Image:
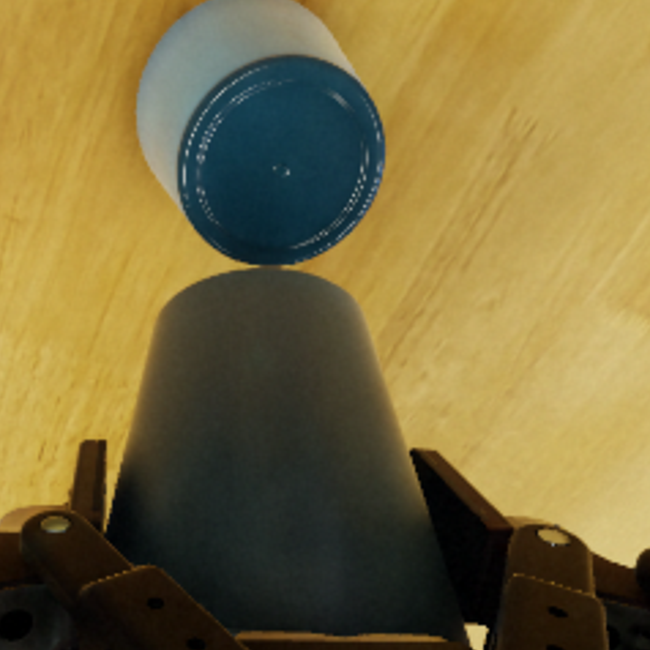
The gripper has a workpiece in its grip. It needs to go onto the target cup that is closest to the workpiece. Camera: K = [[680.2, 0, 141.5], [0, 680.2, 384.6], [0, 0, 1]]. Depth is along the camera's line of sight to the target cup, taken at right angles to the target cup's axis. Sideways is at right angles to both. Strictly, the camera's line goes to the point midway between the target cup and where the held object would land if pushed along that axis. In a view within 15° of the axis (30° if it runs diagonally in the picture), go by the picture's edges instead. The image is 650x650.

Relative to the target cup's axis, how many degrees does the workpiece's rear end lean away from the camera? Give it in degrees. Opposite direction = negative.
24
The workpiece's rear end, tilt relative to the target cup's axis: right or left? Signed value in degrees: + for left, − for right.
16
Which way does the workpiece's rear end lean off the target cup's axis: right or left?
Left
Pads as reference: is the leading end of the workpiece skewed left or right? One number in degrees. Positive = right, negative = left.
2
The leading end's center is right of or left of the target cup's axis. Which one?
Left
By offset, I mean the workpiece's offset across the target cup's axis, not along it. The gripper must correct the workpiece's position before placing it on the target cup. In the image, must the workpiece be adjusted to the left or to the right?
To the right
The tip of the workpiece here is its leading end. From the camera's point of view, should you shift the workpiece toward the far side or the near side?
The near side
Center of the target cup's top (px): (282, 171)
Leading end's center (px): (256, 331)
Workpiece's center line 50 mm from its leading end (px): (262, 512)
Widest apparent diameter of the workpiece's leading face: 211 px
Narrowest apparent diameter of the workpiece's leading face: 119 px
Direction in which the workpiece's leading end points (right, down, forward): [0.06, -0.86, 0.50]
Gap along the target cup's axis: 21.4 mm
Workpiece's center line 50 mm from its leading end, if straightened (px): (292, 444)
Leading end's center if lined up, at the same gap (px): (298, 194)
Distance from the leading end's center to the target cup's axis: 36.7 mm
